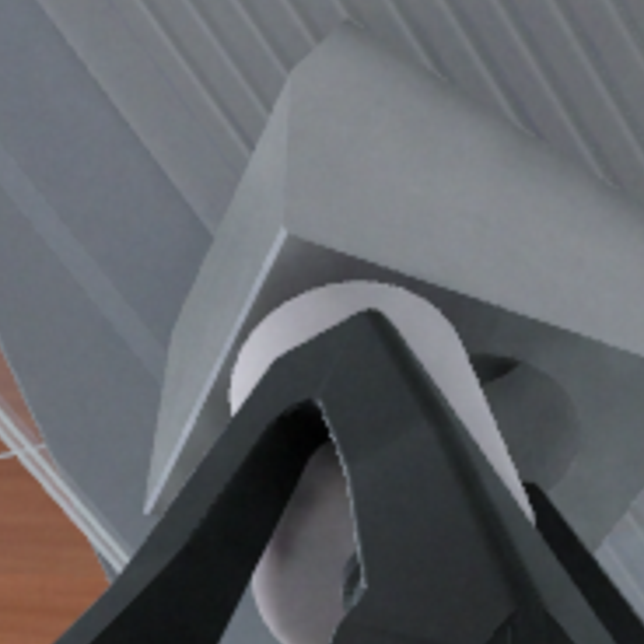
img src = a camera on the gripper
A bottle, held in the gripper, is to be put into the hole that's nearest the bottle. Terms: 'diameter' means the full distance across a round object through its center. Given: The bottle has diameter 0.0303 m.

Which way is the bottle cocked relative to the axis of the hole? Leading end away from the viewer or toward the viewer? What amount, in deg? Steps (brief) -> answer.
If it were straight, the bottle would be seen about 40° from end-on
It's seen about 34° from end-on
Its rear end leans 40 - 34 = 6° toward the viewer, so its leading end points away from the viewer
=> 6° away

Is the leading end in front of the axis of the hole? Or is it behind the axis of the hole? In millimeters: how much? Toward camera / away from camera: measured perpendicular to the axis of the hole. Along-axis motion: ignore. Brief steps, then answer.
Leading end at (349, 379), hole at (467, 443)
Gap along the axis ≈ 5.2 mm
Pushed straight in, it lands at (348, 353)
Its miss has a component of 99.0 px toward the viewer
Scale that way ≈ 5.47 px/mm
Offset = 99.0 / 5.47 = 18.1 mm
=> 18.1 mm in front

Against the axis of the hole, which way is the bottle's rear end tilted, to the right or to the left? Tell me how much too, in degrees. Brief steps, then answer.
Leading end at (349, 379)
10 mm back along its center line: (361, 423)
If it were straight, that would be at (350, 431)
The difference has a component of 11.6 px to the right
At about 8.2 px/mm, that's 11.6 / 8.2 = 1.4 mm
Its rear end leans asin(1.4 / 10) = 8° that way, so its leading end points to the left
=> 8° right

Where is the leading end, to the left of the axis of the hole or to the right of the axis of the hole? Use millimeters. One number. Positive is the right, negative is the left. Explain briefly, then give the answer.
Leading end at (349, 379), hole at (467, 443)
Gap along the axis ≈ 5.2 mm
Pushed straight in, it lands at (348, 353)
Its miss has a component of 111.4 px to the left
Scale that way ≈ 7.3 px/mm
Offset = 111.4 / 7.3 = 15.3 mm
=> -15.3
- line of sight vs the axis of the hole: 44°
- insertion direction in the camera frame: [-0.13, -0.59, 0.80]
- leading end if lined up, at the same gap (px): (470, 468)
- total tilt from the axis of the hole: 10°
